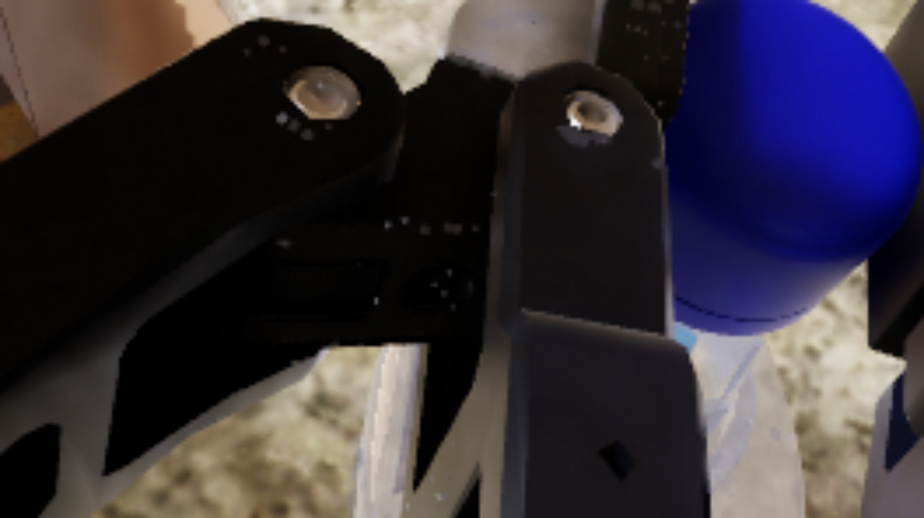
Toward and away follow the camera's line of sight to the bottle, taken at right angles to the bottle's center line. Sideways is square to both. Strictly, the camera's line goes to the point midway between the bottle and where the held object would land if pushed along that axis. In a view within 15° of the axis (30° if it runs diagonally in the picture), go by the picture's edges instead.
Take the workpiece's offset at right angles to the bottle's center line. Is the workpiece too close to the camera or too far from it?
Too far
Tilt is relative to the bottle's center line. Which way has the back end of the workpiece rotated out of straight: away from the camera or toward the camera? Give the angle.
Away from the camera, 4°
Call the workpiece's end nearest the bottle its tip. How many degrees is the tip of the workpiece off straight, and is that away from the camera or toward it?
4°, toward the camera
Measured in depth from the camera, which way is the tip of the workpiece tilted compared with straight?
Toward the camera
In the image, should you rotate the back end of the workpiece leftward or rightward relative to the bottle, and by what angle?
Leftward, 7°
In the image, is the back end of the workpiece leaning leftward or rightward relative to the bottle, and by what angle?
Rightward, 7°
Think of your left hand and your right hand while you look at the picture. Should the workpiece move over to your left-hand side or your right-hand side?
It should move over to the right-hand side.
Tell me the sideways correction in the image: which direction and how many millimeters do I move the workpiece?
Right, 1 mm
